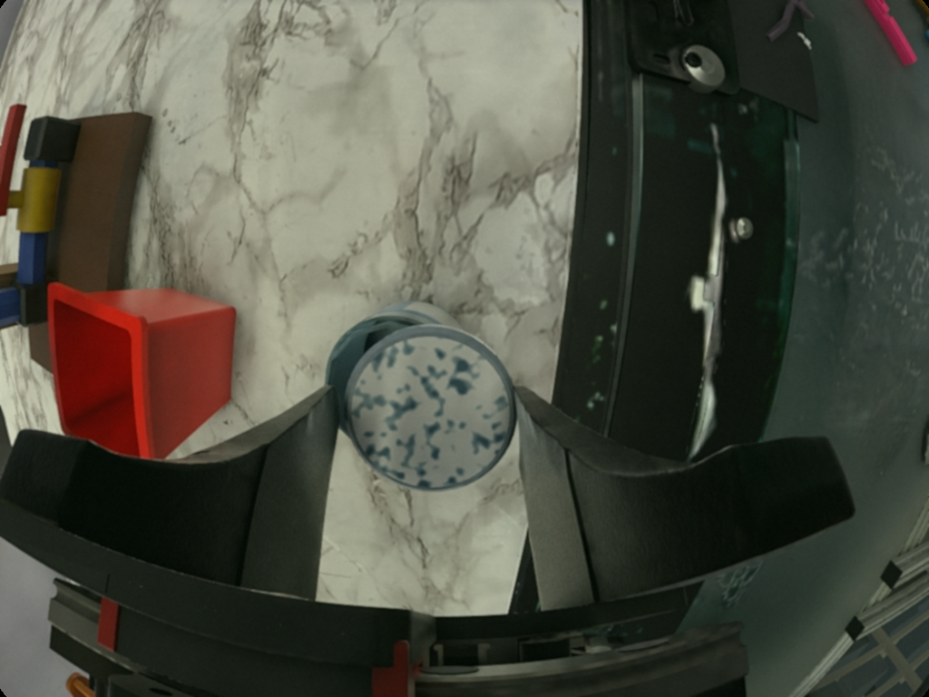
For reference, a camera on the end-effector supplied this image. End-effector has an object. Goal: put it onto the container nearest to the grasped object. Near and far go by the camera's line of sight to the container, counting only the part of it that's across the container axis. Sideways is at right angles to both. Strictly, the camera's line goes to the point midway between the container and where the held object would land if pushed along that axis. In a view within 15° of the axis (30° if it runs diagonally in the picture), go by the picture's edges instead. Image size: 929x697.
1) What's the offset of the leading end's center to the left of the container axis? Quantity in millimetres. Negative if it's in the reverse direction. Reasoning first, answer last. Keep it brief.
Leading end at (431, 407), container at (389, 395)
Gap along the axis ≈ 4.9 mm
Pushed straight on, it lands at (432, 403)
Its miss has a component of 42.0 px to the right
Scale that way ≈ 2.48 px/mm
Offset = 42.0 / 2.48 = 16.9 mm
Final answer: -16.9
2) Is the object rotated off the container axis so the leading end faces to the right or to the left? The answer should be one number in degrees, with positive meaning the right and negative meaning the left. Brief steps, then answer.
Leading end at (431, 407)
10 mm back along its center line: (429, 415)
If it were straight, that would be at (427, 417)
The difference has a component of 1.1 px to the right
At about 2.73 px/mm, that's 1.1 / 2.73 = 0.4 mm
Its rear end leans asin(0.4 / 10) = 2° that way, so its leading end points to the left
Final answer: -2
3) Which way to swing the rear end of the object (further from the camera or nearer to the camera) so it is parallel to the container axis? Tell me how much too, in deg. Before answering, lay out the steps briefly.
If it were straight, the object would be seen about 24° from end-on
It's seen about 17° from end-on
Its rear end leans 24 - 17 = 7° nearer to the camera, so its leading end points further from the camera
Final answer: further, 7°
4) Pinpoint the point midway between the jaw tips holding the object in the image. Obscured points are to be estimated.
(428, 381)
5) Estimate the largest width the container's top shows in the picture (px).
141 px
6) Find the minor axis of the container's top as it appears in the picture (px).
126 px
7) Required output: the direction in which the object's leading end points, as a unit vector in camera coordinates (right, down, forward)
[-0.03, -0.14, 0.99]
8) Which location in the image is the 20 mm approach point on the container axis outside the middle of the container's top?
(376, 414)
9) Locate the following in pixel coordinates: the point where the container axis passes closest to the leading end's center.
(386, 399)
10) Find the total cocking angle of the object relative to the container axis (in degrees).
8°
